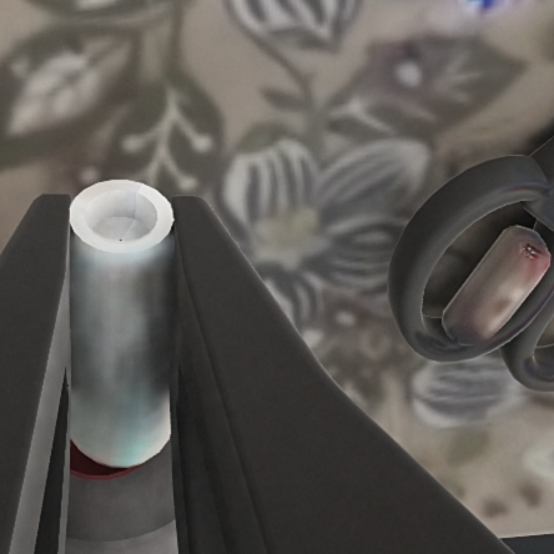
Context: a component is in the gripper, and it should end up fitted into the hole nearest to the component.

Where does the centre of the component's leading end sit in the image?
(118, 426)
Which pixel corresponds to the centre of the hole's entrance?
(97, 424)
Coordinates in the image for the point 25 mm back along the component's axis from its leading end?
(120, 242)
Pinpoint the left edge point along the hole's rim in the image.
(40, 423)
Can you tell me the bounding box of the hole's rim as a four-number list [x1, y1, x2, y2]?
[41, 378, 153, 475]
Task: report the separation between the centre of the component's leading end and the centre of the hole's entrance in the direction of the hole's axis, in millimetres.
2.4 mm
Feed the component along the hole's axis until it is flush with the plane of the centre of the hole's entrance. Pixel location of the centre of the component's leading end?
(118, 442)
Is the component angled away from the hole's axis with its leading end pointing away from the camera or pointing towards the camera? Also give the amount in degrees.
Away, 1°
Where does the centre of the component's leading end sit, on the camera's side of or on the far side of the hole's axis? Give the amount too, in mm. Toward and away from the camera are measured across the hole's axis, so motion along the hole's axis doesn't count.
Camera's side, 2.0 mm
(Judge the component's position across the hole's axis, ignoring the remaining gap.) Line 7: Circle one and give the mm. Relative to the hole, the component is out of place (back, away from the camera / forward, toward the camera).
Forward, toward the camera, 2.0 mm
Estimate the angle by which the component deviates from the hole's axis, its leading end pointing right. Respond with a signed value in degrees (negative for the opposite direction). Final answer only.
0
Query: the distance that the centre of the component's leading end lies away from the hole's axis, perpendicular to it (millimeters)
3.0 mm
